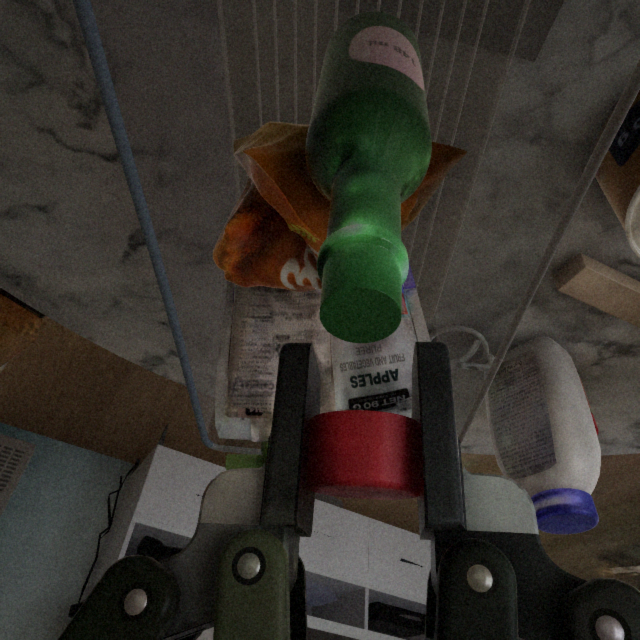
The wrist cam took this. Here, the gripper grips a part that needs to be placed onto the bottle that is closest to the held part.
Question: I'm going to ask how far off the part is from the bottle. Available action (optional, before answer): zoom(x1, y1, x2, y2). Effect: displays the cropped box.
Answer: zoom(180, 240, 510, 570)
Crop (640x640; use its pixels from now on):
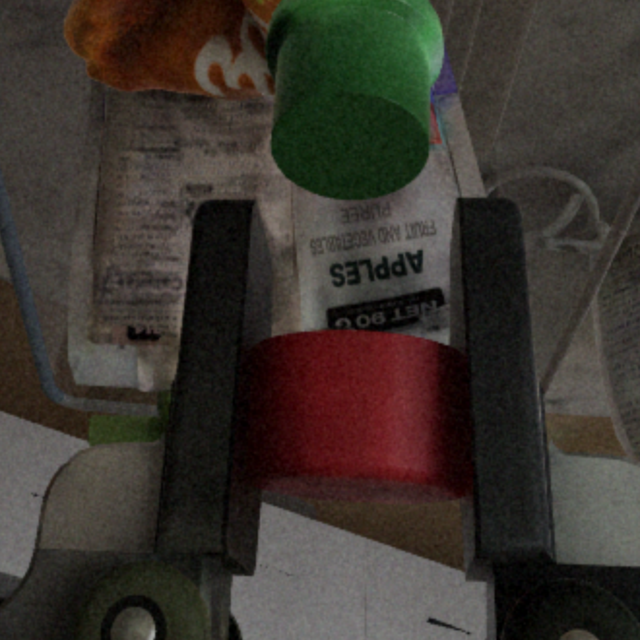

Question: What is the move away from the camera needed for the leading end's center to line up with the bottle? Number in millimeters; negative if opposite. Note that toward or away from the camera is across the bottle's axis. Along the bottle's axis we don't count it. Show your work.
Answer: Leading end at (357, 358), bottle at (349, 149)
Gap along the axis ≈ 30.9 mm
Pushed straight on, it lands at (363, 154)
Its miss has a component of 3.9 px further from the camera
Scale that way ≈ 5.14 px/mm
Offset = 3.9 / 5.14 = 0.8 mm
=> -0.8

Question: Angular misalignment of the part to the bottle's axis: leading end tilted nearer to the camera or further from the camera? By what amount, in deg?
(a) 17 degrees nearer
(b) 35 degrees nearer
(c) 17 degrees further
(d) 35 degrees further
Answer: a

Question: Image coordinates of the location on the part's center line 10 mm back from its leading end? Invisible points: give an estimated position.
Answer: (354, 451)

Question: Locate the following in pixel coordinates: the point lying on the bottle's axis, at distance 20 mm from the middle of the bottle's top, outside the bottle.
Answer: (343, 273)

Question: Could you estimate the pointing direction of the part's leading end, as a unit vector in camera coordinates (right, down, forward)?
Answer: [0.07, -0.90, 0.43]

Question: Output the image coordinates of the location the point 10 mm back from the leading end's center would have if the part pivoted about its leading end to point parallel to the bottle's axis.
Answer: (354, 442)
